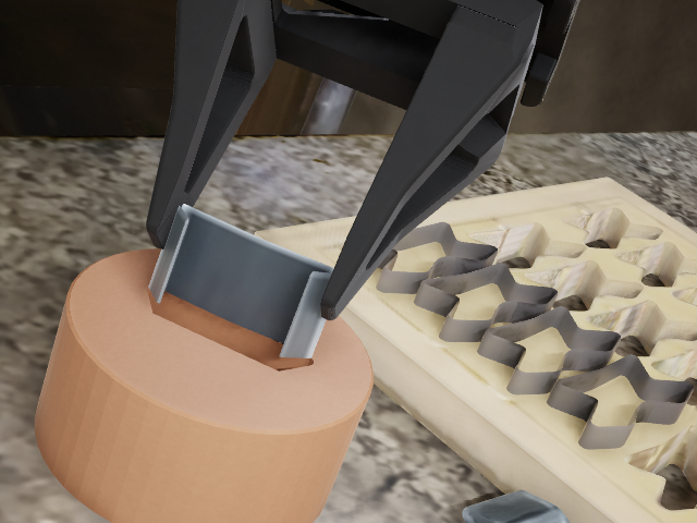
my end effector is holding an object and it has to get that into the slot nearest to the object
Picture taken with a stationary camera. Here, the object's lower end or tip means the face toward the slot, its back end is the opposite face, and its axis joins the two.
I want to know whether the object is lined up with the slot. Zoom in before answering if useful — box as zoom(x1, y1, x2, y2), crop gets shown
zoom(10, 130, 390, 510)
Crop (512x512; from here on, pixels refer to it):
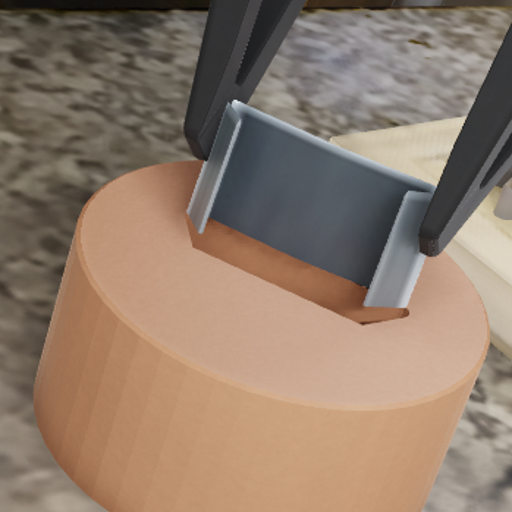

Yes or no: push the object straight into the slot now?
No. Swing the object's back end 12 degrees toward the camera, pivoting on its lower end. Move the object 1.7 mm away from the camera. Then slide it straight in.

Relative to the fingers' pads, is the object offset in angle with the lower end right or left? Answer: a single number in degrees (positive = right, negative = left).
0
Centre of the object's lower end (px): (290,262)
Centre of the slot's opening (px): (289,272)
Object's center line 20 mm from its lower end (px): (325,167)
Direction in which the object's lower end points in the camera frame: [-0.35, 0.90, 0.25]
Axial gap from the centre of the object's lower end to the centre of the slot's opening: 3.1 mm
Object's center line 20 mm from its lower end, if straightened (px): (320,174)
